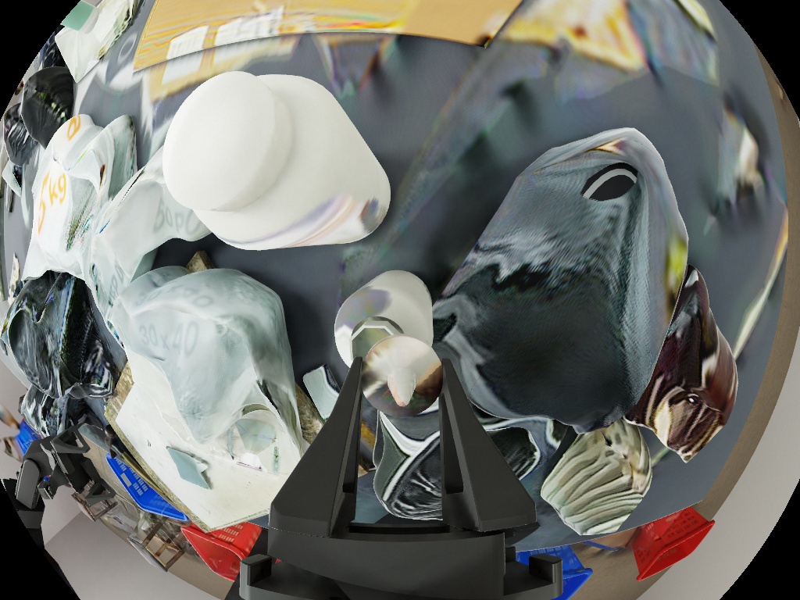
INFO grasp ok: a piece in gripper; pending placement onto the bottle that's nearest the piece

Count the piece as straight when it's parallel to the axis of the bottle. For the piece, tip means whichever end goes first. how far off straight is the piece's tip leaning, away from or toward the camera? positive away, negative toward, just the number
+11.5°

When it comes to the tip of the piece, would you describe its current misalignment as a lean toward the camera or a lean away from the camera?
Away

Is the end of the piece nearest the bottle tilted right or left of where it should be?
left
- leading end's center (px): (401, 371)
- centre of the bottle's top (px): (375, 350)
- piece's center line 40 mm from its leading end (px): (402, 399)
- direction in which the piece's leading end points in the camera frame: [0.00, -0.02, 1.00]
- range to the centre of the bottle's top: 17.1 cm
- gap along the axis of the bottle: 24.8 mm
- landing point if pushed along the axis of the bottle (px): (405, 352)
